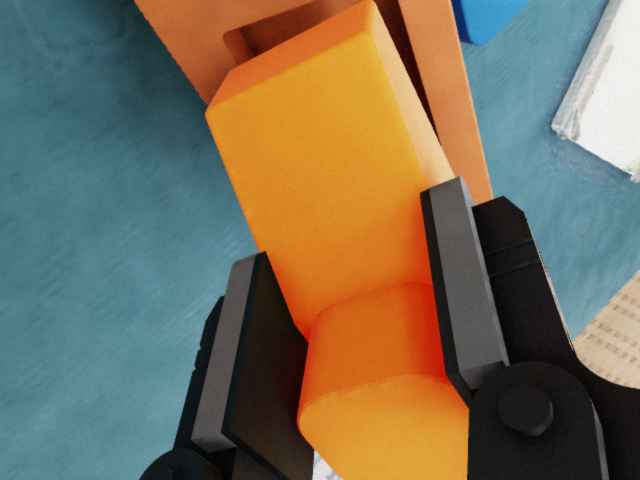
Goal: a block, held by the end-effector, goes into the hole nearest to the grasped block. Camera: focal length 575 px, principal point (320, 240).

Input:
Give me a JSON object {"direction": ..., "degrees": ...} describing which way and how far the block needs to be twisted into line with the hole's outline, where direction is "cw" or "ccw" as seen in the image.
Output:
{"direction": "cw", "degrees": 8.4}

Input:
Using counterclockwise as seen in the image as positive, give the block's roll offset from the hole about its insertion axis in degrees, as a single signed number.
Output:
8.4

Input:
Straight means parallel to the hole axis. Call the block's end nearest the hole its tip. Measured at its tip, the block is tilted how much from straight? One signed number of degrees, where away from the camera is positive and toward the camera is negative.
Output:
+16.6°

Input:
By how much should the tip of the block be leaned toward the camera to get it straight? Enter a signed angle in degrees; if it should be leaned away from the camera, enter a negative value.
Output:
16.6°

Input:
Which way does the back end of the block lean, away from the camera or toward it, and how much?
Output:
Toward the camera, 16.6 degrees.

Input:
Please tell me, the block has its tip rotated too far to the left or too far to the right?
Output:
Too far to the right.

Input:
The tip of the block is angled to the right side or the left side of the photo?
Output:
It is angled to the right side.

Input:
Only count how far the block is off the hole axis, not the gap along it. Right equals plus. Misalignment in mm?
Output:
2.2 mm

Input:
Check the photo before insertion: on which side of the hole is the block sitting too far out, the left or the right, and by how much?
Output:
The right, 2.2 mm

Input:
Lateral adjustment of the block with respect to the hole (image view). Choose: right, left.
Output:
Left
